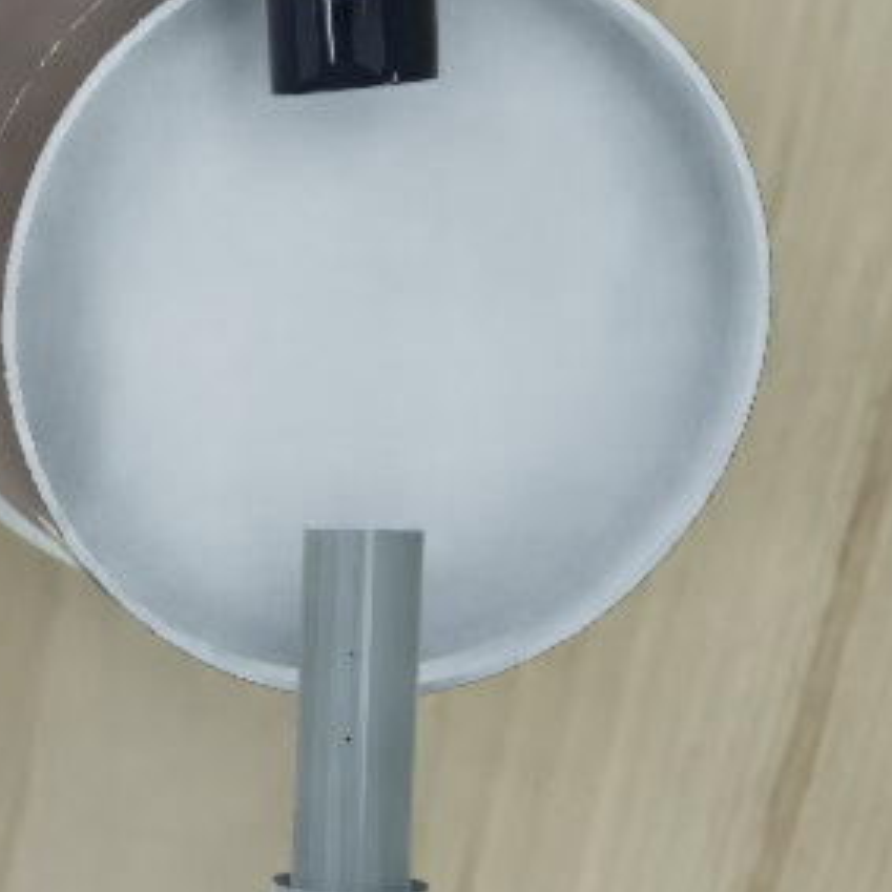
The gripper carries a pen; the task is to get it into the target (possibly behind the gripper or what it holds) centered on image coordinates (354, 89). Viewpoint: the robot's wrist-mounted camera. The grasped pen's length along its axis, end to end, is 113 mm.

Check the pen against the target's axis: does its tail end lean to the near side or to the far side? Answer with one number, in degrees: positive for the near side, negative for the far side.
+11

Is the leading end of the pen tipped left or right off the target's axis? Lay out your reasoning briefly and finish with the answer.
Leading end at (363, 529)
20 mm back along its center line: (353, 795)
If it were straight, that would be at (377, 784)
The difference has a component of 24.4 px left
At about 13.35 px/mm, that's 24.4 / 13.35 = 1.8 mm
Its tail end leans asin(1.8 / 20) = 5° that way, so its leading end points right
Final answer: right
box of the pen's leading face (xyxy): [303, 528, 424, 530]
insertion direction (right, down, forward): [-0.10, -0.96, -0.26]
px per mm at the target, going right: 13.8
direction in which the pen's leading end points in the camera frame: [0.02, -1.00, -0.09]
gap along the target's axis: 31.6 mm
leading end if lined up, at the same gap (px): (377, 509)
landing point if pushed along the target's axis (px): (338, 91)
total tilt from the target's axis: 12°
